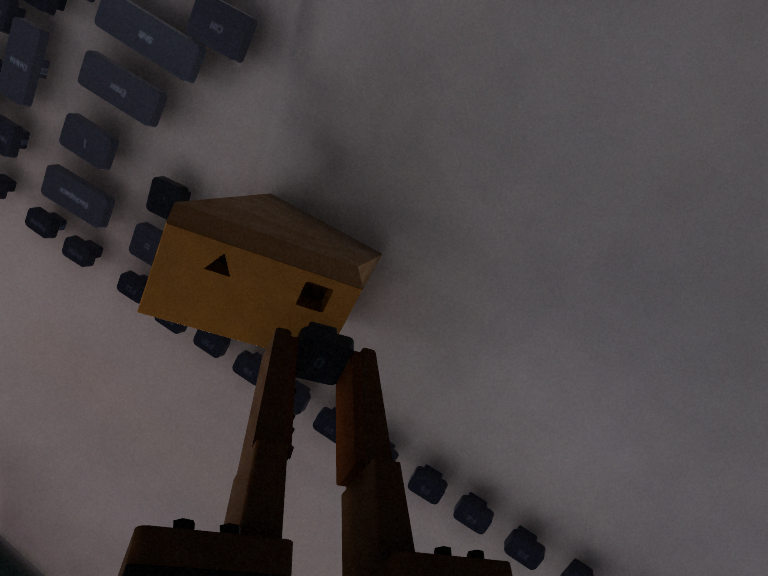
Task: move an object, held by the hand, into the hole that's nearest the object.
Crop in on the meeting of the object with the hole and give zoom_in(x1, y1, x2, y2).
zoom_in(260, 260, 380, 380)
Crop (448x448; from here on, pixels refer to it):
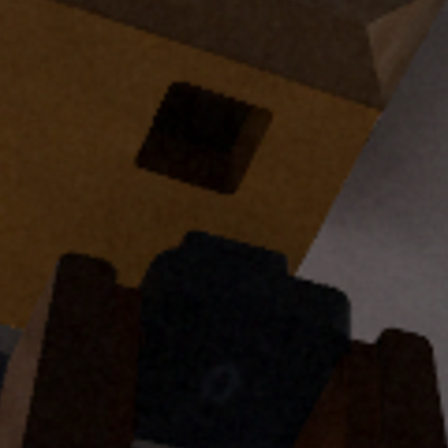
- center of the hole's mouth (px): [203, 139]
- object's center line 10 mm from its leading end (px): [225, 367]
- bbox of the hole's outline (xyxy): [131, 78, 276, 197]
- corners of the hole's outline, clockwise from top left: [173, 78], [276, 112], [233, 197], [131, 166]
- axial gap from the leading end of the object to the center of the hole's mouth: 0.0203 m
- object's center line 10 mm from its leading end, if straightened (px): [225, 360]
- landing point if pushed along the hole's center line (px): [207, 143]
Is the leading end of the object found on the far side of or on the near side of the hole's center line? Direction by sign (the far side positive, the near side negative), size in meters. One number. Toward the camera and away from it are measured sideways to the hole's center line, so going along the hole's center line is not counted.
0.0005
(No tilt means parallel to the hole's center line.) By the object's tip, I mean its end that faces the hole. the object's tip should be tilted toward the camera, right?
no
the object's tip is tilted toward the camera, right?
yes
